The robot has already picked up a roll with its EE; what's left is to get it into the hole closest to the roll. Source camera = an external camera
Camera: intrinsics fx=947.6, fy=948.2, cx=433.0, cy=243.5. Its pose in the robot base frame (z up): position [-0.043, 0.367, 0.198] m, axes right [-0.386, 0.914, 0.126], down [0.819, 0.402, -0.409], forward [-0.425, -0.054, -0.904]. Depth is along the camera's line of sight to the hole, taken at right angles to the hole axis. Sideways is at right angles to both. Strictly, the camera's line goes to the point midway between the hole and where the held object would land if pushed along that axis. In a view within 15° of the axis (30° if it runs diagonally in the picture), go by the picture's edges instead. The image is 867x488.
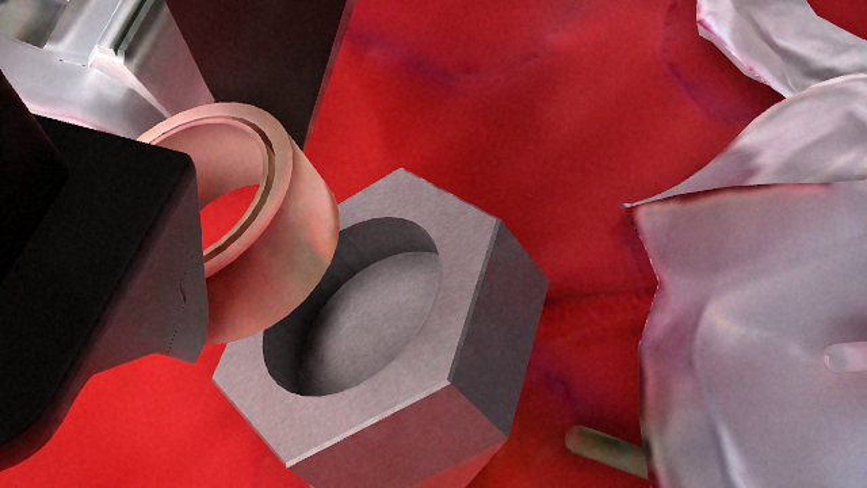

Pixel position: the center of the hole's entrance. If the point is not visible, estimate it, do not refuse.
[347, 302]

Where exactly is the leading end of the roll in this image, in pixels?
[241, 250]

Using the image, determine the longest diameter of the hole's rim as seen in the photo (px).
213 px

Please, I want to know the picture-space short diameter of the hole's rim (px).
135 px

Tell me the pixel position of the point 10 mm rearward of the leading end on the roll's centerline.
[210, 218]

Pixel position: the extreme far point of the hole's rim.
[301, 260]

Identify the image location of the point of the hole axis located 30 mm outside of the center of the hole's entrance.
[238, 198]

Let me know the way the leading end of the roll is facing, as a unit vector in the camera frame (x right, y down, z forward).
[0.33, 0.51, 0.79]

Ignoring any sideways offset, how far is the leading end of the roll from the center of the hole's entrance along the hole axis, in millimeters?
18 mm

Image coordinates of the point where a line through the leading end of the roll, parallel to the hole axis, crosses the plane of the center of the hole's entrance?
[306, 308]

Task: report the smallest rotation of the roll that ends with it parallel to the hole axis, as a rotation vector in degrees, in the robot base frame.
[13, -2, -2]

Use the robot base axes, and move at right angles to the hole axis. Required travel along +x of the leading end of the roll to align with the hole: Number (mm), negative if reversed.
-2

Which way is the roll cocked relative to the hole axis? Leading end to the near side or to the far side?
far side

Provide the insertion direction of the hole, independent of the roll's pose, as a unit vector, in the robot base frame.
[0.00, 0.66, -0.75]

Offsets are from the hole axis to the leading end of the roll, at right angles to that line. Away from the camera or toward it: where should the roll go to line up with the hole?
Toward it

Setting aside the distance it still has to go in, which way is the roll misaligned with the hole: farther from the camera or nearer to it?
Farther
